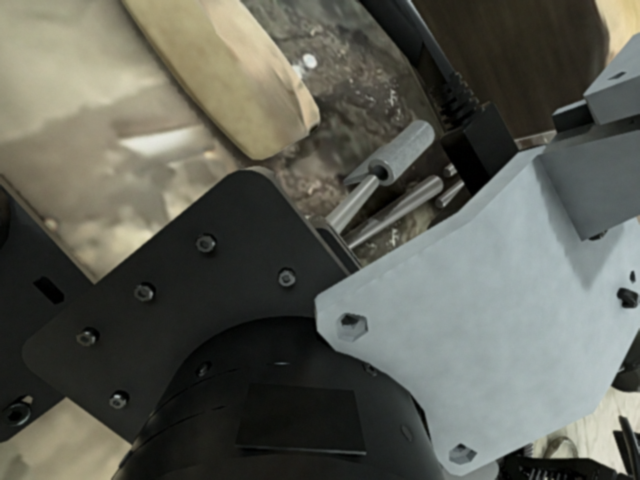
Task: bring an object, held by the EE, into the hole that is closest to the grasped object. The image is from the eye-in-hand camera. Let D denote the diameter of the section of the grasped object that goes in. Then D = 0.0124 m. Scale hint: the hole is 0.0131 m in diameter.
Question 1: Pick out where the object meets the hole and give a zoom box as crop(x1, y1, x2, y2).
crop(320, 130, 420, 230)
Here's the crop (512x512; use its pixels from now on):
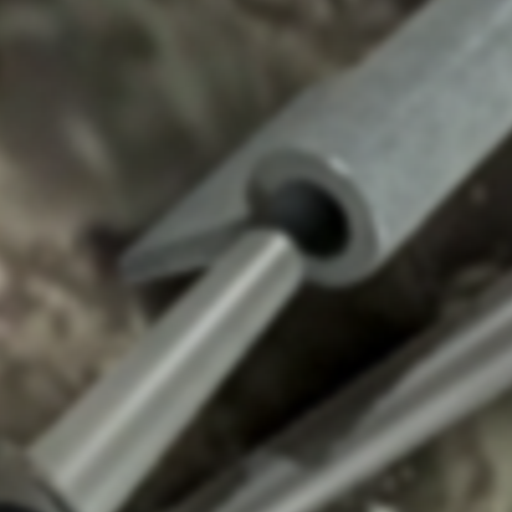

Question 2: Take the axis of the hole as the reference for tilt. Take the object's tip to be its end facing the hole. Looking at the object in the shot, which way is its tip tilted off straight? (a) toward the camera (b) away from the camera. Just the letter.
b

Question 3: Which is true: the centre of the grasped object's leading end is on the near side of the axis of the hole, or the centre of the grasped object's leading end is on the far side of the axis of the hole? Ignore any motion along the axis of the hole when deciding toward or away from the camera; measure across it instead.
Far side

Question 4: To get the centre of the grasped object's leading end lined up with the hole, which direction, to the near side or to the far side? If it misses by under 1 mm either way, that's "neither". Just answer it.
Near side
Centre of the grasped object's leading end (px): (273, 257)
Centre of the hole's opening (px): (310, 219)
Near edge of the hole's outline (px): (334, 196)
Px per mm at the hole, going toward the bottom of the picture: 7.1
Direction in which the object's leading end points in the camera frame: [0.58, -0.65, 0.49]
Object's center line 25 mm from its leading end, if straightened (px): (166, 361)
